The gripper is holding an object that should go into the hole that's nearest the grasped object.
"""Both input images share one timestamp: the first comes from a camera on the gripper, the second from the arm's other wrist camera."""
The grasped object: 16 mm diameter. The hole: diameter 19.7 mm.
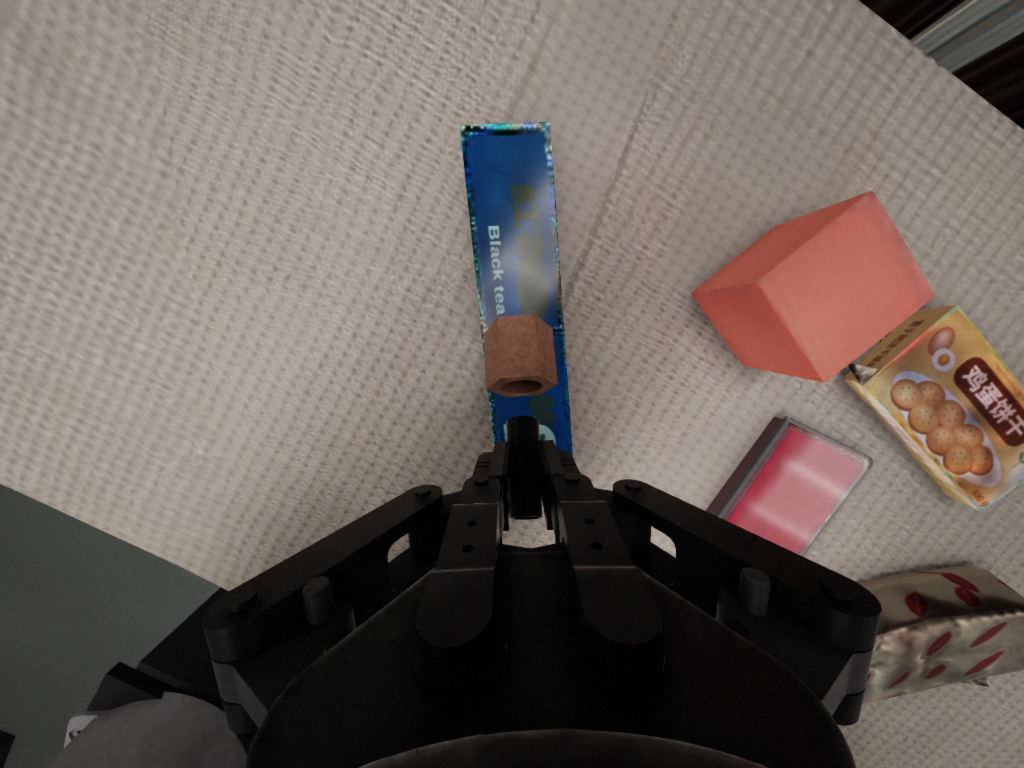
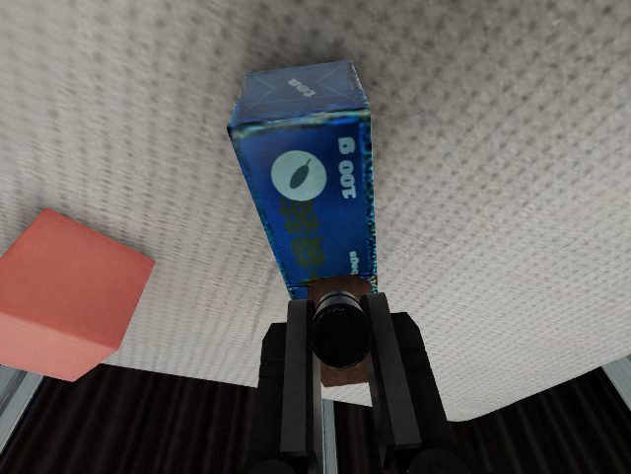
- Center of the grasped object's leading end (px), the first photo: x=522, y=421
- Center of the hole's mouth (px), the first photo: x=521, y=387
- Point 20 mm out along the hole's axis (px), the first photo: x=524, y=429
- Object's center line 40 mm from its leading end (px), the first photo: x=525, y=508
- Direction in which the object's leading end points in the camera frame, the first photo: [-0.02, -0.88, 0.47]
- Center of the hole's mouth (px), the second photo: x=341, y=343
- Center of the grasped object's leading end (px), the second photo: x=339, y=313
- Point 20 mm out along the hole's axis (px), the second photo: x=340, y=346
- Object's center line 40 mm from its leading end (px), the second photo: x=340, y=332
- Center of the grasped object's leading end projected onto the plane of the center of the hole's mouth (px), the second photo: x=340, y=314
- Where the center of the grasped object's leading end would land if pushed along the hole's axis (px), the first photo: x=520, y=394

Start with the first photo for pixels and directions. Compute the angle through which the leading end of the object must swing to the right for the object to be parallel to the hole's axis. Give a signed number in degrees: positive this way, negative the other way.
-1.1

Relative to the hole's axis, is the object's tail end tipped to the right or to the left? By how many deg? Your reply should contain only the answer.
Left, 1.1 deg

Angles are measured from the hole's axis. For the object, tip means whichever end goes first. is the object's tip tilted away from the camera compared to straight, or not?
yes

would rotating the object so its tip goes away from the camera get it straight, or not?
no

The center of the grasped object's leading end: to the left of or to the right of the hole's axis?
Left

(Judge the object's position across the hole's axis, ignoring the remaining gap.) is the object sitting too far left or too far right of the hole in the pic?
too far left

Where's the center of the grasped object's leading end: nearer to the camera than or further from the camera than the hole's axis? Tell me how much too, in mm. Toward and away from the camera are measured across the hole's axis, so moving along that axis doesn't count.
Further, 10.9 mm

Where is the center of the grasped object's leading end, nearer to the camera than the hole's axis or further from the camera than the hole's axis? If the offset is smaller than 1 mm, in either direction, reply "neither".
Further

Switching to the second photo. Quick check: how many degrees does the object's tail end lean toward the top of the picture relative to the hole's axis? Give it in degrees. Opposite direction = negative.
-8.6

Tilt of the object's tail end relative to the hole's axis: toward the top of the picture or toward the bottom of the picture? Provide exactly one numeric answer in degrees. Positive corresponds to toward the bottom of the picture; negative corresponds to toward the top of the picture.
+8.6
